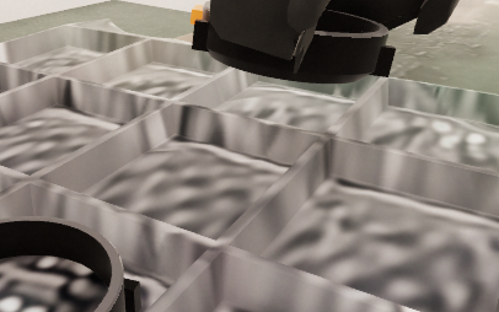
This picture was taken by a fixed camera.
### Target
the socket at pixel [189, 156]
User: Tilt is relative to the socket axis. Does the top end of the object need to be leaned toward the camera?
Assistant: Yes
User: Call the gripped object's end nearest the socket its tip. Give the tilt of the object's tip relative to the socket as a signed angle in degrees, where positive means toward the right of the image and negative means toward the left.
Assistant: -6°
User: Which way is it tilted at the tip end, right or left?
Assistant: left
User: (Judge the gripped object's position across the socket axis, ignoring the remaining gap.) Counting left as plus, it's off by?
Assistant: -25.5 mm
